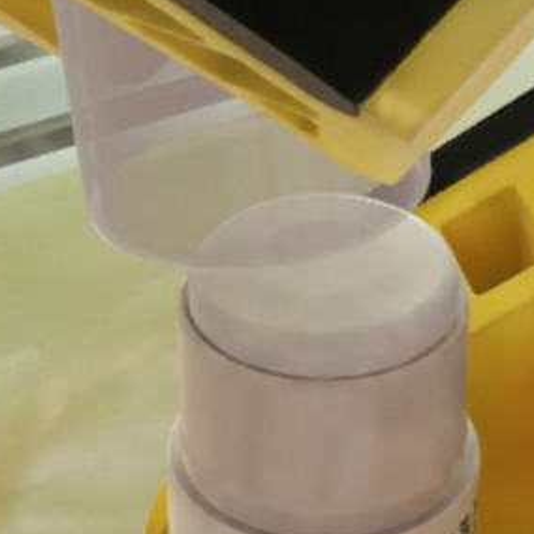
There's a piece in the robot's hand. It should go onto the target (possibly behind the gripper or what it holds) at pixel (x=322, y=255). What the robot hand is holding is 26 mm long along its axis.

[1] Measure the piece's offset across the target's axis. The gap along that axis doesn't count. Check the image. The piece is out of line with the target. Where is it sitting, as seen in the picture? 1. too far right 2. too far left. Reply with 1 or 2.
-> 2

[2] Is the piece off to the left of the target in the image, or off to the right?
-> It's off to the left.

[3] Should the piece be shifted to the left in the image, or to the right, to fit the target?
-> It should be shifted to the right.

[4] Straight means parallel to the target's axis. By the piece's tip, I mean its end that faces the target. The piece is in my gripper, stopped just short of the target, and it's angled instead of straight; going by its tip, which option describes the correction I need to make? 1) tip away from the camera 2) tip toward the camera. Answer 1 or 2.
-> 1

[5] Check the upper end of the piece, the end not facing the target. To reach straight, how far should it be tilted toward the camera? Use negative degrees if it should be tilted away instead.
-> 6°

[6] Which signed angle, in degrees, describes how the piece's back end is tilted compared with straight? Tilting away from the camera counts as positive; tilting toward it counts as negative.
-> +6°

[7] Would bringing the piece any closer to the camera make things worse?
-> Yes

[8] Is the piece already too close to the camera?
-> Yes

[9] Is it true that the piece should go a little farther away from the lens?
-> Yes

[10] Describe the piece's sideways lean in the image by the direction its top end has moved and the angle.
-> Left, 5°
